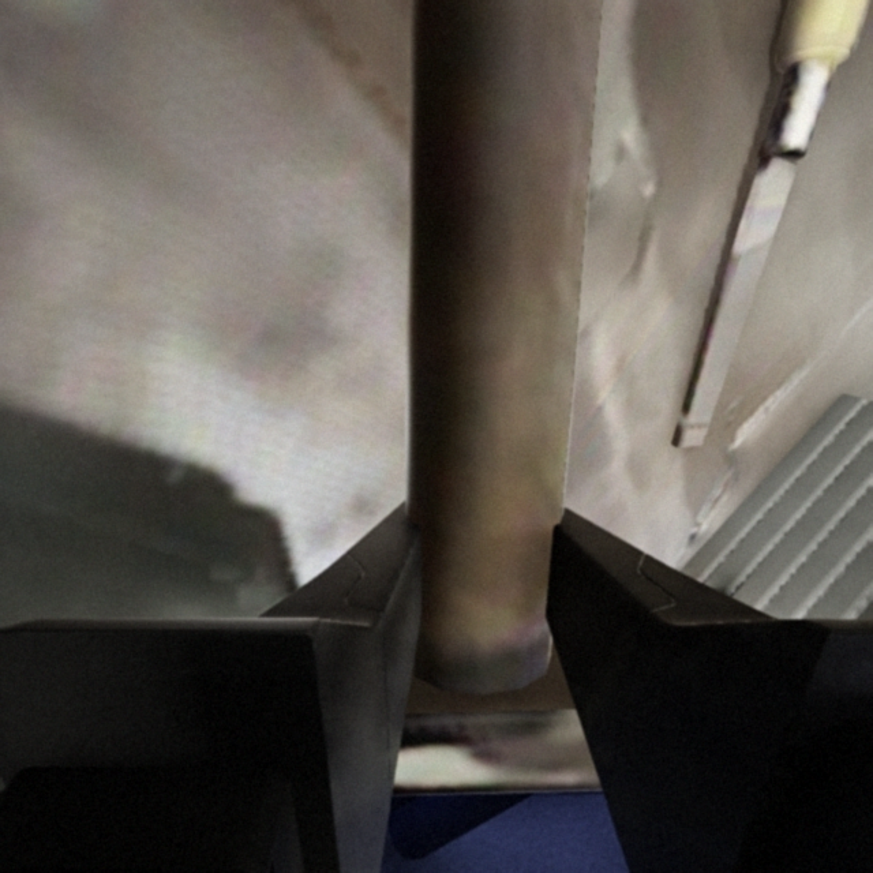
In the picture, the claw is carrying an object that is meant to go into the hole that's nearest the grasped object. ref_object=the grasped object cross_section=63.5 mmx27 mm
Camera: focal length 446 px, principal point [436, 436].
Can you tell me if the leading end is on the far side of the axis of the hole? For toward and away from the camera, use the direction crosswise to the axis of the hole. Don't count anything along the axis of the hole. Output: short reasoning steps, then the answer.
Leading end at [498, 743], hole at [501, 735]
Gap along the axis ≈ 2.8 mm
Pushed straight in, it lands at [498, 751]
Its miss has a component of 16.0 px to the near side
Scale that way ≈ 3.78 px/mm
Offset = 16.0 / 3.78 = 4.2 mm
Answer: no
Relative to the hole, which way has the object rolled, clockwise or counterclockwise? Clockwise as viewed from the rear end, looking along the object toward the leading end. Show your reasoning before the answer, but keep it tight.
Across its leading end, its midline runs from [379, 746] to [617, 740]
Matched to the hole, that would run from [384, 797] to [591, 699]
So it's rolled about 23° clockwise
Answer: clockwise
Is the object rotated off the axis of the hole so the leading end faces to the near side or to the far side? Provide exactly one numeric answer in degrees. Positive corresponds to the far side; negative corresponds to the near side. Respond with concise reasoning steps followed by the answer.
Leading end at [498, 743]
50 mm back along its center line: [506, 575]
If it were straight, that would be at [501, 576]
The difference has a component of 2.0 px to the far side
At about 2.91 px/mm, that's 2.0 / 2.91 = 0.7 mm
Its rear end leans asin(0.7 / 50) = 1° that way, so its leading end points to the near side
Answer: -1
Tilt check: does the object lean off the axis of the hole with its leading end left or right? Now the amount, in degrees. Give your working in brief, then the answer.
Leading end at [498, 743]
50 mm back along its center line: [506, 575]
If it were straight, that would be at [501, 576]
The difference has a component of 4.9 px right
At about 4.72 px/mm, that's 4.9 / 4.72 = 1.0 mm
Its rear end leans asin(1.0 / 50) = 1° that way, so its leading end points left
Answer: 1° left
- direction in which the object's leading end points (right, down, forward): [0.01, 0.95, 0.32]
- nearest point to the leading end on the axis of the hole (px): [501, 727]
